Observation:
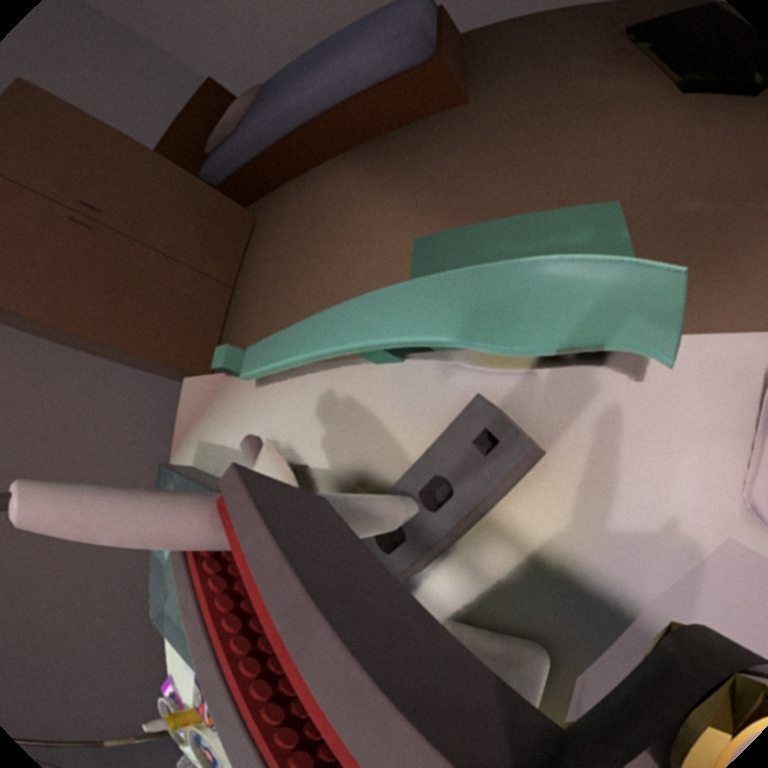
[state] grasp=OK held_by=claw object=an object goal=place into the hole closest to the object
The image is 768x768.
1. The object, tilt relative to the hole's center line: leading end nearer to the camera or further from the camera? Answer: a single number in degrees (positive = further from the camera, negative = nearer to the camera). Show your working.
Leading end at [409, 510]
50 mm back along its center line: [353, 517]
If it were straight, that would be at [330, 518]
The difference has a component of 21.7 px nearer to the camera
At about 2.54 px/mm, that's 21.7 / 2.54 = 8.5 mm
Its back end leans asin(8.5 / 50) = 10° that way, so its leading end points further from the camera
Final answer: 10
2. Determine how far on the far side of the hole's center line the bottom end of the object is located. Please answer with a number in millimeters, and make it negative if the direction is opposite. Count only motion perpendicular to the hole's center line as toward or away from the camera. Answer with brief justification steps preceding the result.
Leading end at [409, 510], hole at [435, 493]
Gap along the axis ≈ 12.5 mm
Pushed straight in, it lands at [423, 509]
Its miss has a component of 13.9 px further from the camera
Scale that way ≈ 2.0 px/mm
Offset = 13.9 / 2.0 = 7.0 mm
Final answer: 7.0
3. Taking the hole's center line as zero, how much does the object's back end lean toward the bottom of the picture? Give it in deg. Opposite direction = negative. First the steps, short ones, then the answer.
Leading end at [409, 510]
50 mm back along its center line: [353, 517]
If it were straight, that would be at [330, 518]
The difference has a component of 0.6 px toward the top of the picture
At about 3.25 px/mm, that's 0.6 / 3.25 = 0.2 mm
Its back end leans asin(0.2 / 50) = 0° that way
Final answer: 0
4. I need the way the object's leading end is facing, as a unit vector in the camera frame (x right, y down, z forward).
[0.40, 0.29, 0.87]
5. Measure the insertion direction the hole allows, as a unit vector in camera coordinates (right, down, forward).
[0.55, 0.24, 0.80]
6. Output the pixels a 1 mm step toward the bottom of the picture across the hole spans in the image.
2.2
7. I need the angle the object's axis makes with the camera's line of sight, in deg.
19°
